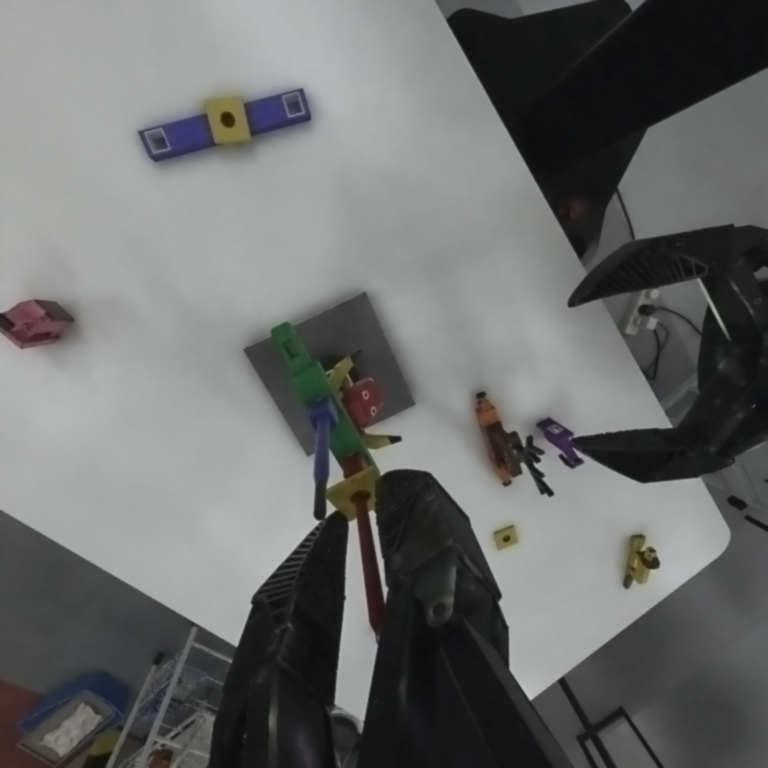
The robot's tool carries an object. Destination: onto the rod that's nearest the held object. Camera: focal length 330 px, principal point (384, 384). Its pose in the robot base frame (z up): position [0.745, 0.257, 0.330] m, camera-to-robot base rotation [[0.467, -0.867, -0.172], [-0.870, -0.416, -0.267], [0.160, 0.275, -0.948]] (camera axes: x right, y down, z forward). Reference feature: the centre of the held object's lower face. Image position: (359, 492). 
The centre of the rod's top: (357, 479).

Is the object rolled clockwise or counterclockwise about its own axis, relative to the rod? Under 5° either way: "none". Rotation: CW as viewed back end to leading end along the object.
none
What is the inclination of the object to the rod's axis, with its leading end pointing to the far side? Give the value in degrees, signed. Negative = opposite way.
-16
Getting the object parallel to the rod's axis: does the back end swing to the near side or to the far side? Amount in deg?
near side, 16°
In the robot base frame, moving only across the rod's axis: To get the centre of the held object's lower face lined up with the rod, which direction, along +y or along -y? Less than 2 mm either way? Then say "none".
none
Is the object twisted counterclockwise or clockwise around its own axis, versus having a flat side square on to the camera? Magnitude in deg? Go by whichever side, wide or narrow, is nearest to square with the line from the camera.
counterclockwise, 16°
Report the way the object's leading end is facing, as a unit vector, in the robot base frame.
[0.18, 0.23, -0.96]
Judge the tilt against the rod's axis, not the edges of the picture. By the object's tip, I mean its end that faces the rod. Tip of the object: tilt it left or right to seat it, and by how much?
Right by 5°
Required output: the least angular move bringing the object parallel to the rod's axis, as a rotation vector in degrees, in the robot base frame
[-13, 11, 0]
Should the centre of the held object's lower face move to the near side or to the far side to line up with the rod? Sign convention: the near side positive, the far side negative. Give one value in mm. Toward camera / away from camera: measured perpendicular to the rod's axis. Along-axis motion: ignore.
0.2
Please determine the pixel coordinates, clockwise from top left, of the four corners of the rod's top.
(342, 476), (362, 466), (371, 483), (352, 493)
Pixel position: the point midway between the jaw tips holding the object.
(361, 494)
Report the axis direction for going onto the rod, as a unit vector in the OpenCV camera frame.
[-0.16, -0.27, 0.95]
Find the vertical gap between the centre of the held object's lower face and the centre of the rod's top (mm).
11.6 mm
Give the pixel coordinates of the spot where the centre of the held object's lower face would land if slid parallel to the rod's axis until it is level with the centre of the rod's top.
(357, 480)
